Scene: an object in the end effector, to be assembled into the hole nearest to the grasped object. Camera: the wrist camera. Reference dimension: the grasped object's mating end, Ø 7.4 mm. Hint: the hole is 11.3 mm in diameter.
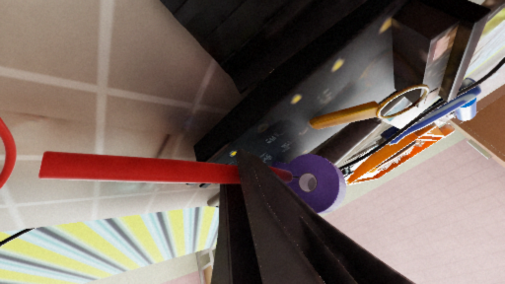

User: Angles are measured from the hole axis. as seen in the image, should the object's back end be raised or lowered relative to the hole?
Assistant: it should be raised.
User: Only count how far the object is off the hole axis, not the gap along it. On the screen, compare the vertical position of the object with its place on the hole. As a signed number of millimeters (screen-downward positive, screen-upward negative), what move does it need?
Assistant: +1.4 mm
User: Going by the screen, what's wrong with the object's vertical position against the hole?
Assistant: It's high
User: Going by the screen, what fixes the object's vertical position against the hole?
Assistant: Bring it lower
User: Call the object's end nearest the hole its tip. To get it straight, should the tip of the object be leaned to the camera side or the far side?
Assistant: Lean it 3° to the far side.
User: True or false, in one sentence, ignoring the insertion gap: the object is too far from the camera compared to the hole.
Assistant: True, it is too far from the camera.
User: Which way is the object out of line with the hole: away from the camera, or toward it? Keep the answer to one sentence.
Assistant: It is out of line away from the camera.
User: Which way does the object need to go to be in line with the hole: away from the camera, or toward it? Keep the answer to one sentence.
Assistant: It needs to go toward the camera.
